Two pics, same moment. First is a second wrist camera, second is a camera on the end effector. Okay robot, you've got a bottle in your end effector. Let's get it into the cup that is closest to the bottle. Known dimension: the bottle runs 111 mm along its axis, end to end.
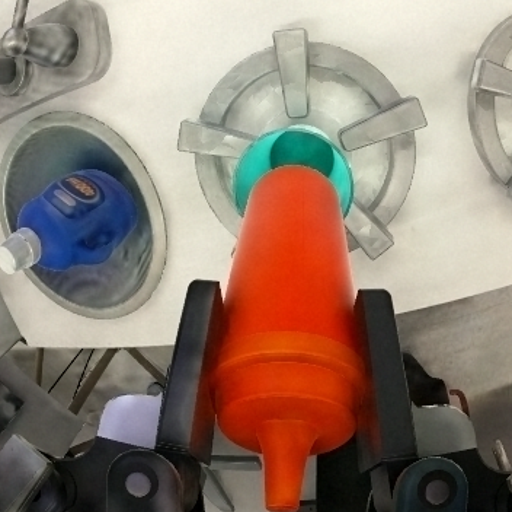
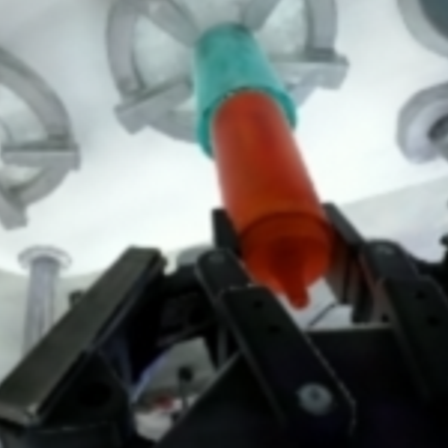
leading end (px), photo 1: (293, 206)
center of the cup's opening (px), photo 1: (292, 189)
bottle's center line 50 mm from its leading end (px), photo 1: (290, 293)
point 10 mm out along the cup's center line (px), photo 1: (290, 196)
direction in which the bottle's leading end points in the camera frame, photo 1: [-0.02, -0.44, 0.90]
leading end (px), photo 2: (247, 126)
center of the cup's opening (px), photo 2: (247, 130)
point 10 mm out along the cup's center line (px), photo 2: (251, 143)
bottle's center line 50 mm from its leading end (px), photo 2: (264, 185)
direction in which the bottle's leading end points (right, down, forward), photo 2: [-0.05, -0.66, 0.75]
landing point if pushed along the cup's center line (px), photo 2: (245, 120)
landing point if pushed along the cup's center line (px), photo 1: (294, 203)
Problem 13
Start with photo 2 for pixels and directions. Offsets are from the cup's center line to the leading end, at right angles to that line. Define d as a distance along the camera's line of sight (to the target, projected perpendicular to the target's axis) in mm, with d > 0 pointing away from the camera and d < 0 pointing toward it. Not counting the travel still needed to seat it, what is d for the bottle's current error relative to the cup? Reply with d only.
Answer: -6
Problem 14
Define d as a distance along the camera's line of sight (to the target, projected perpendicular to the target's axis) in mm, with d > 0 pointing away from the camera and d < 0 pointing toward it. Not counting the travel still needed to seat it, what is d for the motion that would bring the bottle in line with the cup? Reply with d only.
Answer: 6
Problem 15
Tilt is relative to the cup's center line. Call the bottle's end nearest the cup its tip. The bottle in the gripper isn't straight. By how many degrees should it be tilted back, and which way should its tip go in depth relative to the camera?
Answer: 12°, tip toward the camera
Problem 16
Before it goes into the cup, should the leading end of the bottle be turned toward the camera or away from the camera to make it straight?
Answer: toward
